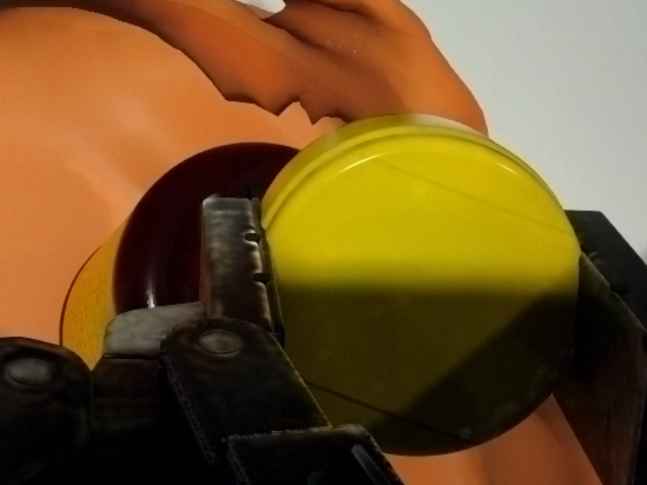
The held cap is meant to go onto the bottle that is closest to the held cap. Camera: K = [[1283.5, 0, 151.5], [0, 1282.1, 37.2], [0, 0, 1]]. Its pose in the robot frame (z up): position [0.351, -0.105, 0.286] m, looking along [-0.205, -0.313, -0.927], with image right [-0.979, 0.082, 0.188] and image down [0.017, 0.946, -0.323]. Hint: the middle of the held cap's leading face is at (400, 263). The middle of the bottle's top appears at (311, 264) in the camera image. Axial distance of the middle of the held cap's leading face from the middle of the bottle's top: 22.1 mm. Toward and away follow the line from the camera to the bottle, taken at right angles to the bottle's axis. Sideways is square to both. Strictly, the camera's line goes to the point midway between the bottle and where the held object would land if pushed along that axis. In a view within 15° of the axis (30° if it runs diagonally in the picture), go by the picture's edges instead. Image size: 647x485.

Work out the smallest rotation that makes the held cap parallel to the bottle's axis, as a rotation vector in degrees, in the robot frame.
[26, -13, 0]
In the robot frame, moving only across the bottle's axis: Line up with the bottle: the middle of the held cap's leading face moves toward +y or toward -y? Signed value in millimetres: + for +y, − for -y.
-4
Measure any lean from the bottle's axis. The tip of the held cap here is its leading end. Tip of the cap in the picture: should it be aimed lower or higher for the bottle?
lower
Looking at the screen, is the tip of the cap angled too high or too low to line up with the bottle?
Too high
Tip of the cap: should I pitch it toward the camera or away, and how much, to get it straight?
Toward, 23°
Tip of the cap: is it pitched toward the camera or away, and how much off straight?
Away, 23°
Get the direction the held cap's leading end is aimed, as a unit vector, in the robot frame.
[-0.23, -0.44, -0.87]
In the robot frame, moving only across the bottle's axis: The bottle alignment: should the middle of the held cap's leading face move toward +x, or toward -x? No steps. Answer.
+x
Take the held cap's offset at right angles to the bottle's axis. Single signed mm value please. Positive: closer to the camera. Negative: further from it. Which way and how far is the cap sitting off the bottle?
-3
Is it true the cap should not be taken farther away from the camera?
Yes
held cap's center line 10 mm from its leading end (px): (414, 289)
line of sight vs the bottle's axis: 20°
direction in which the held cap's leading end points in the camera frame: [0.02, -0.14, 0.99]
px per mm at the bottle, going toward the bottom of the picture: 7.0
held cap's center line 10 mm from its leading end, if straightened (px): (430, 250)
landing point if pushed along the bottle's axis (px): (344, 287)
